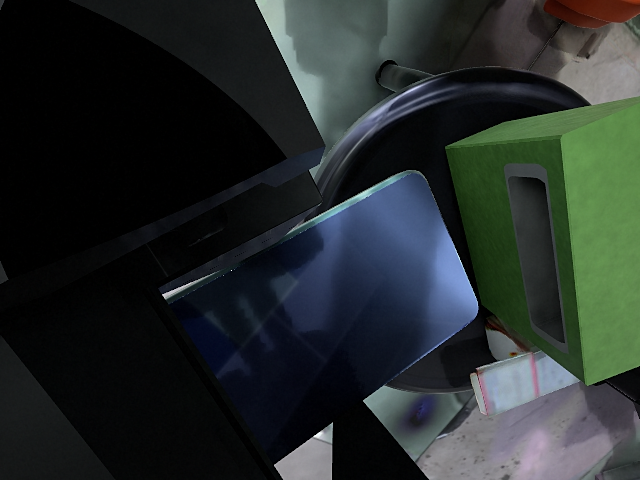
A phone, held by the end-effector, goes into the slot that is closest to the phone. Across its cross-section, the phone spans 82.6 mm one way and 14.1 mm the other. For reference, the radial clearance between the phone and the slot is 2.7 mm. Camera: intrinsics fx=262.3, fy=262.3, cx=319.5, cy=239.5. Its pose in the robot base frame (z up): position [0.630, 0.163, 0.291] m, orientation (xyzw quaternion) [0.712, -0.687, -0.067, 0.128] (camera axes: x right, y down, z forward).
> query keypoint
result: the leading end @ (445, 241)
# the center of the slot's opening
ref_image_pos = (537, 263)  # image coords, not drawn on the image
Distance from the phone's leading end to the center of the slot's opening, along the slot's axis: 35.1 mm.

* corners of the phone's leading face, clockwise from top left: (408, 175), (425, 170), (482, 308), (462, 300)
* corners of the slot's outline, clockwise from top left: (507, 175), (544, 178), (565, 346), (531, 323)
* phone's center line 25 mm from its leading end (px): (405, 266)
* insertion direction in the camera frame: [0.92, -0.38, -0.03]
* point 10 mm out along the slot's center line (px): (517, 271)
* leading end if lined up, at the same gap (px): (468, 290)
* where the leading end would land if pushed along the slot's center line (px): (511, 214)
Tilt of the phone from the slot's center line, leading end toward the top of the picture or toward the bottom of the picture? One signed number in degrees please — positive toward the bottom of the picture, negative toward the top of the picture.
-10
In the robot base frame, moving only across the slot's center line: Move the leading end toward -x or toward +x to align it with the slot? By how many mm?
-x, 21.5 mm
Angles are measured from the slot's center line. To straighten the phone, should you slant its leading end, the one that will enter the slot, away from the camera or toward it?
toward
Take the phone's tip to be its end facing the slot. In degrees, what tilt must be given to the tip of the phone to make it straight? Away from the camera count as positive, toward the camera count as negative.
-11°
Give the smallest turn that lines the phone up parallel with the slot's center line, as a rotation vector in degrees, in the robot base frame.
[-13, -6, -3]
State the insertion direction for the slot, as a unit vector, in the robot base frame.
[0.42, -0.91, 0.00]
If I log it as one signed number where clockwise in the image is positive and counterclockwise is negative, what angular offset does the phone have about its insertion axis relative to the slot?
-8°
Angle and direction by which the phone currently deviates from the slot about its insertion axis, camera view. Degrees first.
8° counterclockwise
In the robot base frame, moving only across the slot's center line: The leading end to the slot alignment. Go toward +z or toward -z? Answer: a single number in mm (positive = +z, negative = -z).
+10.6
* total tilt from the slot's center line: 15°
